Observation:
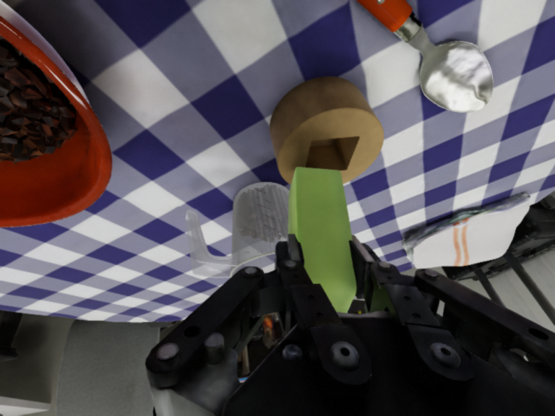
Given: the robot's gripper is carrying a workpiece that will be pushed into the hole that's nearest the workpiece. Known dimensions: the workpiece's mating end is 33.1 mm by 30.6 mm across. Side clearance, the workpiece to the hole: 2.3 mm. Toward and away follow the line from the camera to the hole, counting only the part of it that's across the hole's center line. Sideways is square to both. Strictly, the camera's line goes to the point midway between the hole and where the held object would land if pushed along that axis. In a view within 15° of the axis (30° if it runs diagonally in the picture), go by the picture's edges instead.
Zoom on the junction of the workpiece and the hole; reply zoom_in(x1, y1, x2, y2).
zoom_in(210, 100, 410, 300)
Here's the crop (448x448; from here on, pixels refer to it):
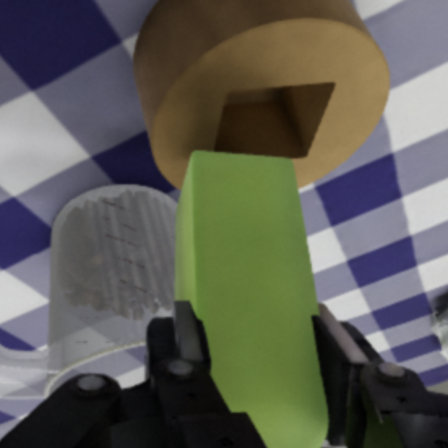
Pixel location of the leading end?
(231, 181)
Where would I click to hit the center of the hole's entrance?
(270, 126)
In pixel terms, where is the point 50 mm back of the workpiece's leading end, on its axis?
(243, 318)
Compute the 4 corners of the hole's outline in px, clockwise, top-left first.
(224, 90), (336, 81), (308, 157), (210, 166)
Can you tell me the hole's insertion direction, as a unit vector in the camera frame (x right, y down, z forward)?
[-0.17, -0.80, 0.57]
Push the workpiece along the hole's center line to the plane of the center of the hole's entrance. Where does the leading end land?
(217, 140)
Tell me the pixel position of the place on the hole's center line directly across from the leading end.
(287, 167)
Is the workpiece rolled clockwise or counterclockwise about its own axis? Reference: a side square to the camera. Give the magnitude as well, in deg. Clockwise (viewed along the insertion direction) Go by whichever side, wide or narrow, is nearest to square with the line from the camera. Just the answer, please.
Clockwise, 17°
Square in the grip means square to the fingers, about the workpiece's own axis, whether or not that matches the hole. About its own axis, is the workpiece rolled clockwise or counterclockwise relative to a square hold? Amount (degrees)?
Clockwise, 5°
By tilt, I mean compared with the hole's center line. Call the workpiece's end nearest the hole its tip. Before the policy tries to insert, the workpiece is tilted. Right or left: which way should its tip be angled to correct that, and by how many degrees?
Left, 10 degrees
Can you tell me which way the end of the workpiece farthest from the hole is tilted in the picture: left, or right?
Left
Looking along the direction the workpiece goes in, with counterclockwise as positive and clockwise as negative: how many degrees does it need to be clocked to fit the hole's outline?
5°
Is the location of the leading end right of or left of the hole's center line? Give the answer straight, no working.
Left
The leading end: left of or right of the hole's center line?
Left
